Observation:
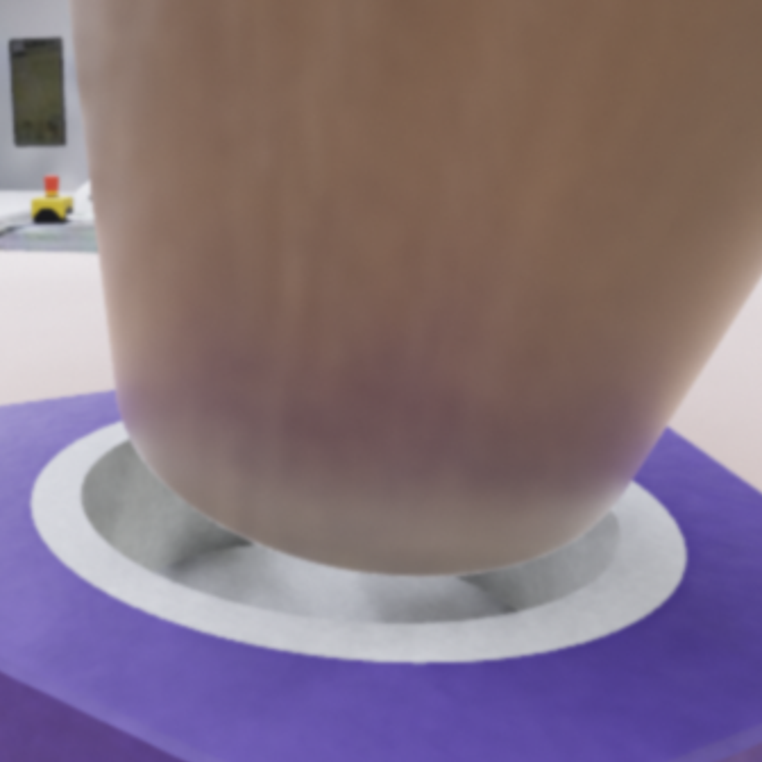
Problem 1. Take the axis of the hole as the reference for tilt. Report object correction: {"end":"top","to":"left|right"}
{"end":"top","to":"left"}
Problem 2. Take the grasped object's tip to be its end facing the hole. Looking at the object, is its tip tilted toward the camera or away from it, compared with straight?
away
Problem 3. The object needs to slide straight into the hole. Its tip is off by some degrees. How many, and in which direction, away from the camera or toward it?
21 degrees, away from the camera.
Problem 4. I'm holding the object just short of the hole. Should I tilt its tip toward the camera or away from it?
Toward the camera.
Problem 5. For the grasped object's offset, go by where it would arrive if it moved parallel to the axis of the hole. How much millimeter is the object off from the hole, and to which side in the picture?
3 mm to the right
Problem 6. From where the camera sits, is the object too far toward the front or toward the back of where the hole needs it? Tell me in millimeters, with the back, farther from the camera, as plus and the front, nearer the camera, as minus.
+1 mm
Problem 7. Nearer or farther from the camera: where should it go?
nearer
